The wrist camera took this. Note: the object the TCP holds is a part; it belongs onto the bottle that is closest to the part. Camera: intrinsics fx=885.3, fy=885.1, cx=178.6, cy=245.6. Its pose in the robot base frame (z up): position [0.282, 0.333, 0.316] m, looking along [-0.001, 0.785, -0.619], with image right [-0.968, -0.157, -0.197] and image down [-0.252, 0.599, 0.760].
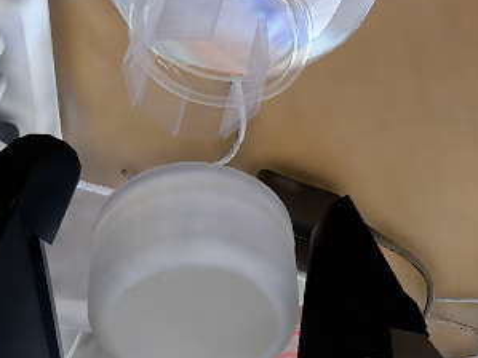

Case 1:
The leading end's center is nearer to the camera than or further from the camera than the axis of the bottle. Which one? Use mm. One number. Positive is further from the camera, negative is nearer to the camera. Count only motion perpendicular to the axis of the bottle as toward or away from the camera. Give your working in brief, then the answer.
Leading end at (192, 239), bottle at (190, 89)
Gap along the axis ≈ 30.6 mm
Pushed straight on, it lands at (226, 104)
Its miss has a component of 5.4 px further from the camera
Scale that way ≈ 4.43 px/mm
Offset = 5.4 / 4.43 = 1.2 mm
So: 1.2

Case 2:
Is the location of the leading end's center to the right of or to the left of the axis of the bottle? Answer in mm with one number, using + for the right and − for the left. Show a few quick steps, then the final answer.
Leading end at (192, 239), bottle at (190, 89)
Gap along the axis ≈ 30.6 mm
Pushed straight on, it lands at (226, 104)
Its miss has a component of 38.3 px to the right
Scale that way ≈ 5.87 px/mm
Offset = 38.3 / 5.87 = 6.5 mm
So: 6.5

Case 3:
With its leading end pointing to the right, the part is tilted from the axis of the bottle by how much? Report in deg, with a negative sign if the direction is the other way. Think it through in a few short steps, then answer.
Leading end at (192, 239)
10 mm back along its center line: (192, 287)
If it were straight, that would be at (179, 292)
The difference has a component of 11.6 px to the right
At about 7.05 px/mm, that's 11.6 / 7.05 = 1.6 mm
Its rear end leans asin(1.6 / 10) = 9° that way, so its leading end points to the left
So: -9

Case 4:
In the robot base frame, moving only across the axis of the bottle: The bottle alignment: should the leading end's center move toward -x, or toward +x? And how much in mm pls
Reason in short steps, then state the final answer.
Move to the right ≈ -6.5 mm, along [-1.00, 0.01, 0.00]
Move further from the camera ≈ -1.2 mm, along [0.01, 1.00, 0.00]
x: -6.5 × -1.0 + -1.2 × 0.01 = 6.5 mm
So: +x, 6.5 mm

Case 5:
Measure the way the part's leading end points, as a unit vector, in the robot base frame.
[0.17, 0.16, -0.97]

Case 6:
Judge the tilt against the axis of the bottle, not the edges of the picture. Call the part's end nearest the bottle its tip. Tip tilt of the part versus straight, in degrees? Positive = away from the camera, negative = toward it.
+10°

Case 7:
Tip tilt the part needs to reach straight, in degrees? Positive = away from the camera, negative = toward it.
-10°

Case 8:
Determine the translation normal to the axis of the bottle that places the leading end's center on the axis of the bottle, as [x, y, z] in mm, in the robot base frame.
[6.5, -1.3, 0.0]
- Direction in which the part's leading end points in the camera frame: [0.00, -0.68, 0.73]
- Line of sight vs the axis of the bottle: 42°
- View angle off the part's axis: 43°
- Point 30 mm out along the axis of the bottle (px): (152, 220)
